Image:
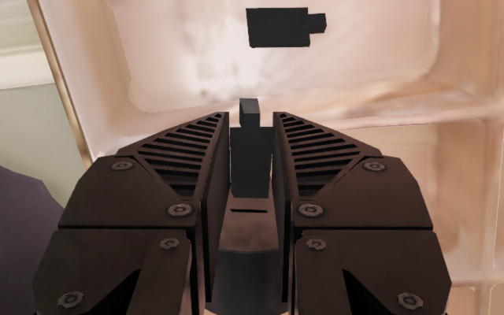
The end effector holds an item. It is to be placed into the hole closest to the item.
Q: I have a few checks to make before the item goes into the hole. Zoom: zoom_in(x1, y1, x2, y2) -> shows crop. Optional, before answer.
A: zoom_in(150, 70, 350, 270)
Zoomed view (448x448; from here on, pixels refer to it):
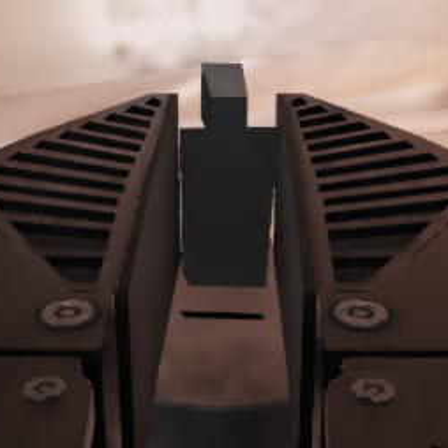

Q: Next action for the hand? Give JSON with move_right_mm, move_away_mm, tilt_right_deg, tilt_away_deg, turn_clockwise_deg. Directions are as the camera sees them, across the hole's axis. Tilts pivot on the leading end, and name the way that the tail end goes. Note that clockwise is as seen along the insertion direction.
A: {"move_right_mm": -0.5, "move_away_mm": 5.6, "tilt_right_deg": -1, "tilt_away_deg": 13, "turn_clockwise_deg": 0}

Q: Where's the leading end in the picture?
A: (225,288)

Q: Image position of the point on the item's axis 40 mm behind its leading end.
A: (227,76)

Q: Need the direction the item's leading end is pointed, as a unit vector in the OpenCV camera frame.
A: [-0.01, 0.80, 0.60]

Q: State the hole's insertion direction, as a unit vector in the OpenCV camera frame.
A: [0.00, 0.92, 0.40]

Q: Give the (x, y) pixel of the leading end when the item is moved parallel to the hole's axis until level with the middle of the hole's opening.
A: (225,332)

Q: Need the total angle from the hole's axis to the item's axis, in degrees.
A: 13°
